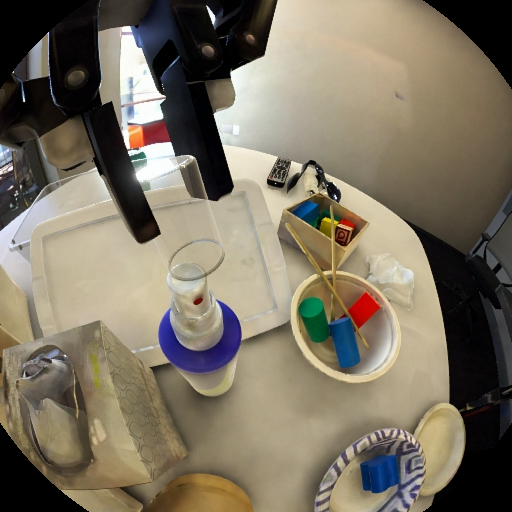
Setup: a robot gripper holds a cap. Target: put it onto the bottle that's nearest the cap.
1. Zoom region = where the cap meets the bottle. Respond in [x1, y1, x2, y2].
[80, 90, 300, 310]
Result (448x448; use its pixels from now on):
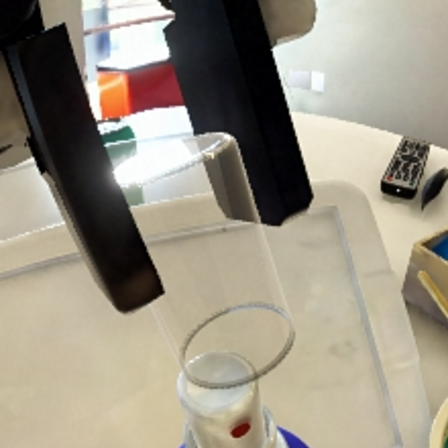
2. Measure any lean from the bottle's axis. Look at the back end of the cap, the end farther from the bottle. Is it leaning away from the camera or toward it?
Away
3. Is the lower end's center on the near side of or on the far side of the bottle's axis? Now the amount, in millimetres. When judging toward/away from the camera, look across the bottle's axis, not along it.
4.0 mm to the far side
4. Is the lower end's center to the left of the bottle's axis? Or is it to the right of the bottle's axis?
right
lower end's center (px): [236, 343]
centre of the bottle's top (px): [216, 379]
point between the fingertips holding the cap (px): [204, 250]
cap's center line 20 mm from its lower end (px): [199, 252]
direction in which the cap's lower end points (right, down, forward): [0.13, 0.74, 0.66]
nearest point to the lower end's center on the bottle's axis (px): [213, 362]
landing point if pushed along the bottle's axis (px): [238, 360]
